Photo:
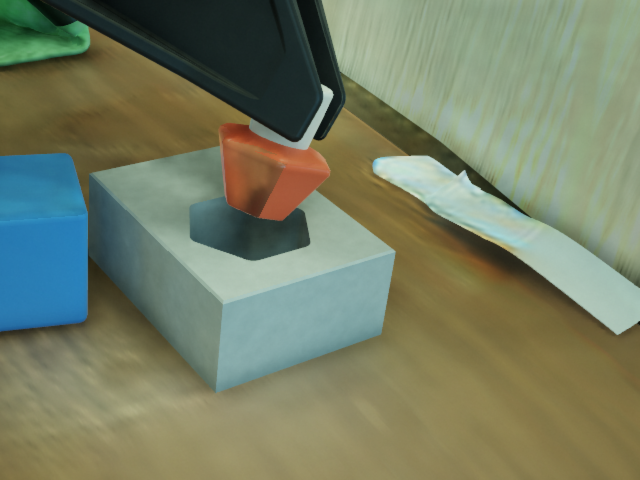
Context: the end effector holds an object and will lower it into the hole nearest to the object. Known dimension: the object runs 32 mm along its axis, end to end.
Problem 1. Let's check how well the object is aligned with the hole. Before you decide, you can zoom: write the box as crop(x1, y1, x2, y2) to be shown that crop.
crop(150, 120, 360, 330)
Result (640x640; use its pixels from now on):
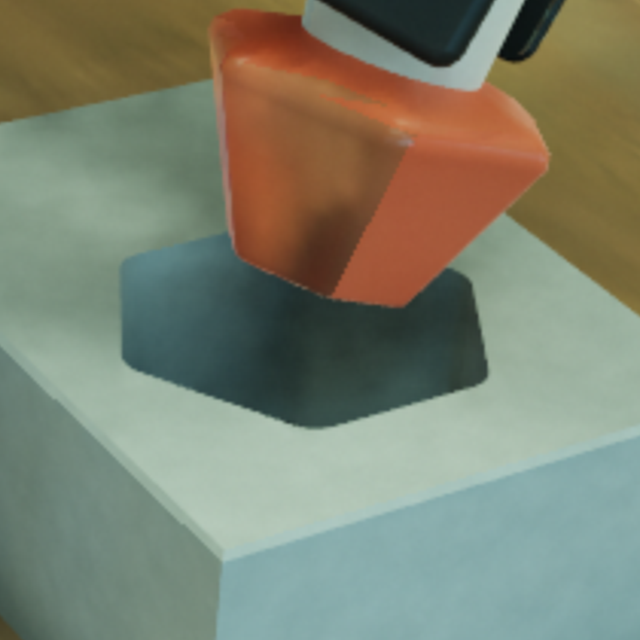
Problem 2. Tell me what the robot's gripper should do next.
Swing the object's top 14° left and 16° closer to the camera, pivoting on its lower end. Then slide it straight in.
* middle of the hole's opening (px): (302, 318)
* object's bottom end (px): (314, 270)
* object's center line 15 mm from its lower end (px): (379, 88)
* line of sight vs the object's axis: 76°
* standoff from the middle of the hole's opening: 4.6 mm
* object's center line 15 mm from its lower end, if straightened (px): (331, 95)
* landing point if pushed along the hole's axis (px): (310, 321)
